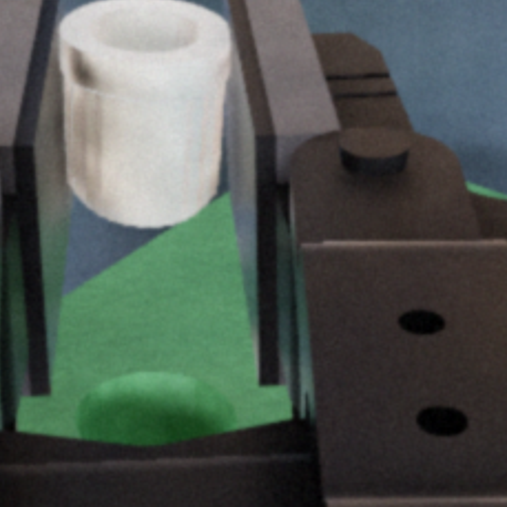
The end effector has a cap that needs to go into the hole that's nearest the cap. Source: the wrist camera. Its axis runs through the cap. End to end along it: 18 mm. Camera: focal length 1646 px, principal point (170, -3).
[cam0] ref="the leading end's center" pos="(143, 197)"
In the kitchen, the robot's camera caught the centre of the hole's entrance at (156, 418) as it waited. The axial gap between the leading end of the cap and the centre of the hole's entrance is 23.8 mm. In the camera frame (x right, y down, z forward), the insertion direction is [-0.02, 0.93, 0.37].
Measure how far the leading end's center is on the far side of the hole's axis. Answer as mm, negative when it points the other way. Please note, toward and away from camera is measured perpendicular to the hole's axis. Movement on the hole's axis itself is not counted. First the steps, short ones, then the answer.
Leading end at (143, 197), hole at (156, 418)
Gap along the axis ≈ 23.8 mm
Pushed straight in, it lands at (140, 404)
Its miss has a component of 14.7 px farther from the camera
Scale that way ≈ 6.0 px/mm
Offset = 14.7 / 6.0 = 2.4 mm
Answer: 2.4
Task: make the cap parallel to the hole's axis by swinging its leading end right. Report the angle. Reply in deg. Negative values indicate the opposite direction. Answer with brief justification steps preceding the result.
Leading end at (143, 197)
10 mm back along its center line: (146, 104)
If it were straight, that would be at (144, 104)
The difference has a component of 1.5 px right
At about 10.61 px/mm, that's 1.5 / 10.61 = 0.1 mm
Its tail end leans asin(0.1 / 10) = 1° that way, so its leading end points left
Answer: 1
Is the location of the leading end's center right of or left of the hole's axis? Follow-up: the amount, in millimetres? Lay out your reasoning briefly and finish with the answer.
Leading end at (143, 197), hole at (156, 418)
Gap along the axis ≈ 23.8 mm
Pushed straight in, it lands at (140, 404)
Its miss has a component of 16.5 px left
Scale that way ≈ 9.88 px/mm
Offset = 16.5 / 9.88 = 1.7 mm
Answer: 1.7 mm left
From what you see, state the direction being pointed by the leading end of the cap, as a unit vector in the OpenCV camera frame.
[-0.03, 0.93, 0.38]
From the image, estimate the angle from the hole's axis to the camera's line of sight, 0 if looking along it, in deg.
54
